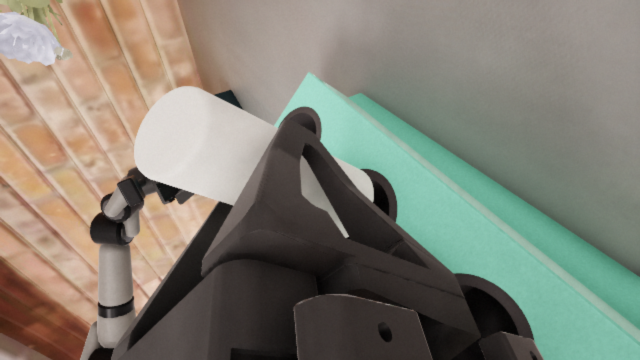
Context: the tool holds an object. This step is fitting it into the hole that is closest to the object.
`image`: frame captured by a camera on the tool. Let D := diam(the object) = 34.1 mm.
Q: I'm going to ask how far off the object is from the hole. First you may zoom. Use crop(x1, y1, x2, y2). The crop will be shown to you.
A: crop(130, 10, 470, 350)
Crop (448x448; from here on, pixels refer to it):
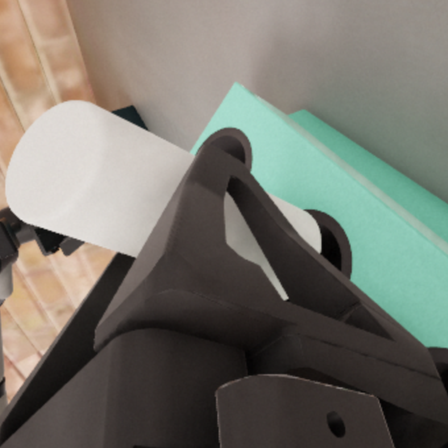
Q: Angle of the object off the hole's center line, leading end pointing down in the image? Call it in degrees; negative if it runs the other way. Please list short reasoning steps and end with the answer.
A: Leading end at (286, 255)
50 mm back along its center line: (166, 206)
If it were straight, that would be at (178, 225)
The difference has a component of 16.0 px up in the image
At about 3.49 px/mm, that's 16.0 / 3.49 = 4.6 mm
Its rear end leans asin(4.6 / 50) = 5° that way, so its leading end points down in the image
=> 5
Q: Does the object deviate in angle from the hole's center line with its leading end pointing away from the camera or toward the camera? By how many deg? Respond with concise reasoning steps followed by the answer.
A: If it were straight, the object would be seen about 38° from end-on
It's seen about 50° from end-on
Its rear end leans 50 - 38 = 12° away from the camera, so its leading end points toward the camera
=> 12° toward
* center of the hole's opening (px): (300, 265)
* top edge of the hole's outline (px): (312, 220)
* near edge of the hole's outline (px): (339, 276)
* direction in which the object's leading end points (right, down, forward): [0.76, 0.33, 0.57]
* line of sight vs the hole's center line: 36°
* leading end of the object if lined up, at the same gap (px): (285, 261)
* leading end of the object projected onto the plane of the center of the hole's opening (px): (301, 259)
